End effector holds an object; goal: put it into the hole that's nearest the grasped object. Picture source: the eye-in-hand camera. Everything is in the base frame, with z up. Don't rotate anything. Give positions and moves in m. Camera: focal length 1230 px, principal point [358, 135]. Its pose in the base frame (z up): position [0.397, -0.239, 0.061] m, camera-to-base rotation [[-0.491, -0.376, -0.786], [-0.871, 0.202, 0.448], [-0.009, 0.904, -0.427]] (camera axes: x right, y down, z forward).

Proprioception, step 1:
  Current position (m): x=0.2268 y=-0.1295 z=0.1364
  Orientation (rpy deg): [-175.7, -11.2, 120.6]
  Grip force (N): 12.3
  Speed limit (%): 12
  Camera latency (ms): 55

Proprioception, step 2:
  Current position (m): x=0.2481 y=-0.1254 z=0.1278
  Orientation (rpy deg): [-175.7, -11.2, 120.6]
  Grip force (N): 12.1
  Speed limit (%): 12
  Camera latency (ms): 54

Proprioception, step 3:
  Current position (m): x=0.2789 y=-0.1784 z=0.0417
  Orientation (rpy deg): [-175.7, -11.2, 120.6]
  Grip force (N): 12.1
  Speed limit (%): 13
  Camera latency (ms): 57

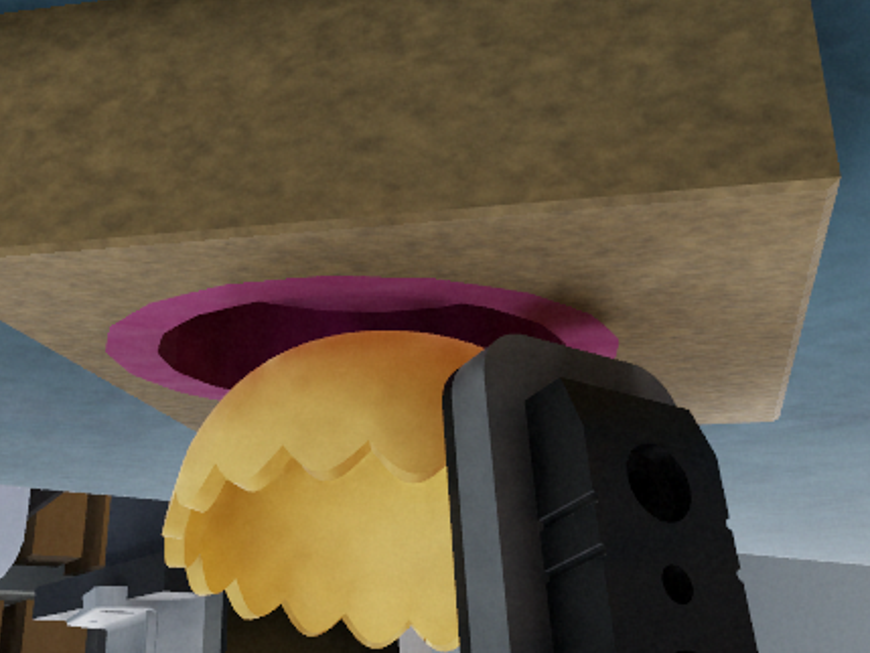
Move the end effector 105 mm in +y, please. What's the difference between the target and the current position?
x=0.0000 y=0.1050 z=0.0000
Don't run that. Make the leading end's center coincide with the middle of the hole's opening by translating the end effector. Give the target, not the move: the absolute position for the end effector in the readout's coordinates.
x=0.2809 y=-0.1743 z=0.0380
